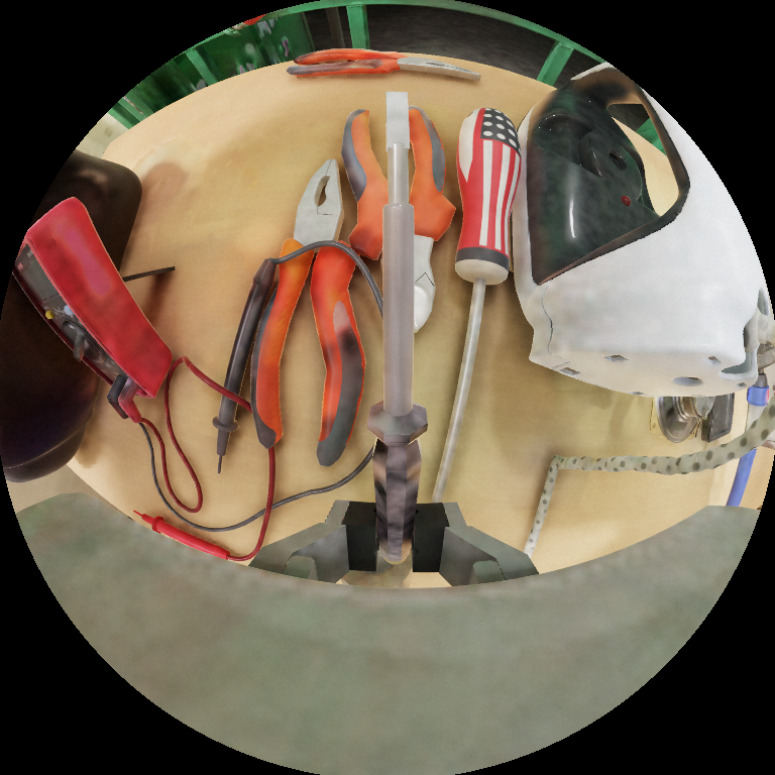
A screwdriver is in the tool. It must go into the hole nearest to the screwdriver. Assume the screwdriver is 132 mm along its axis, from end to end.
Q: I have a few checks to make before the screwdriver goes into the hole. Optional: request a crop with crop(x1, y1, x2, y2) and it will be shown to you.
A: crop(330, 480, 480, 630)
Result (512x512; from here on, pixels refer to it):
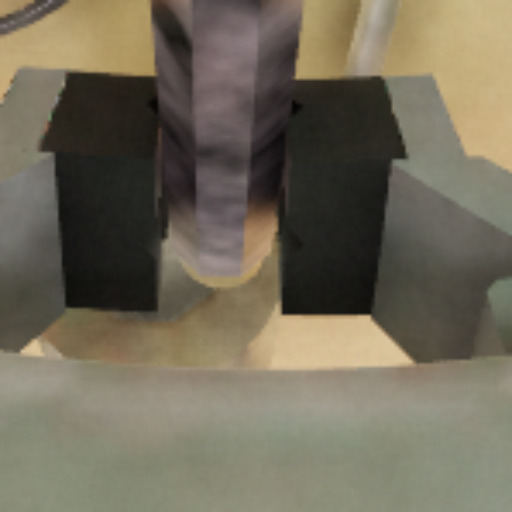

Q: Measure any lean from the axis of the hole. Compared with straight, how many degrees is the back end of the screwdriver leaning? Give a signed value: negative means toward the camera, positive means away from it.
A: -4.1°

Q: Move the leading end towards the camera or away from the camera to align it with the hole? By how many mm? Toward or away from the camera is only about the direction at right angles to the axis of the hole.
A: 1.4 mm away

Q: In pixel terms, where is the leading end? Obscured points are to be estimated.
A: (221, 253)

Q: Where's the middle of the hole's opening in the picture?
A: (150, 262)

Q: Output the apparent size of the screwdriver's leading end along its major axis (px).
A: 85

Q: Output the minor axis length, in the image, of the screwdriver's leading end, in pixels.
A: 74

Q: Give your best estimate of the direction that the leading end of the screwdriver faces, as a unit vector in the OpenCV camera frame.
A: [0.01, 0.84, 0.54]

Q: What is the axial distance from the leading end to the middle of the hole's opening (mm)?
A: 4.6

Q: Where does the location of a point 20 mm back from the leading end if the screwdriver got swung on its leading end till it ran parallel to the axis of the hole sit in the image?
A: (222, 170)

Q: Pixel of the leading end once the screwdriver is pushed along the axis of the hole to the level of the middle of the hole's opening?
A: (221, 268)
